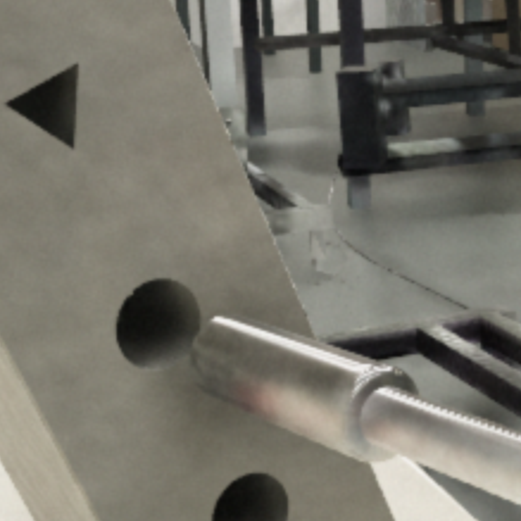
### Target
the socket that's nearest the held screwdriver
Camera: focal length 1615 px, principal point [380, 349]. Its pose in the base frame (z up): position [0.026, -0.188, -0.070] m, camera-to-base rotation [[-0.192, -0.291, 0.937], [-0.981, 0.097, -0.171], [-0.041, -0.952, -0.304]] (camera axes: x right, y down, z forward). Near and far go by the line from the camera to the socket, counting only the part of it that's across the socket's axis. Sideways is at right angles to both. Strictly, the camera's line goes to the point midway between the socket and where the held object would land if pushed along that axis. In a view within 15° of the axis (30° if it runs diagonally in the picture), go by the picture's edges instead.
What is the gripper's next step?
Swing the held screwdriver's back end 2° down in the image, pivoting on its leading end. Move the held screwdriver 0.49 cm towards the camera. Then slide it straight in.
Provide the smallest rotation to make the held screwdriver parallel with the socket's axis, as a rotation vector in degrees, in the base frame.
[1, -3, 0]
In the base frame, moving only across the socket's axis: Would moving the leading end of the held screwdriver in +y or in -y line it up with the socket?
+y
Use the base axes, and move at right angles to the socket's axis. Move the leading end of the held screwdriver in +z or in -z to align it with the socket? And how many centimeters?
0.27 cm +z
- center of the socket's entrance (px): [158, 325]
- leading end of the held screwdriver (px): [225, 356]
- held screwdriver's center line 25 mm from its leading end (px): [339, 399]
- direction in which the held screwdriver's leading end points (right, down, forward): [-0.55, -0.18, 0.81]
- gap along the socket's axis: 0.87 cm
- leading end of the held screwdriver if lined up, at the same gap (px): [193, 341]
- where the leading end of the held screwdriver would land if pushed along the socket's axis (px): [191, 339]
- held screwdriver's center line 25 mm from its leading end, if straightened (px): [341, 411]
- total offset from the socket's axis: 0.49 cm
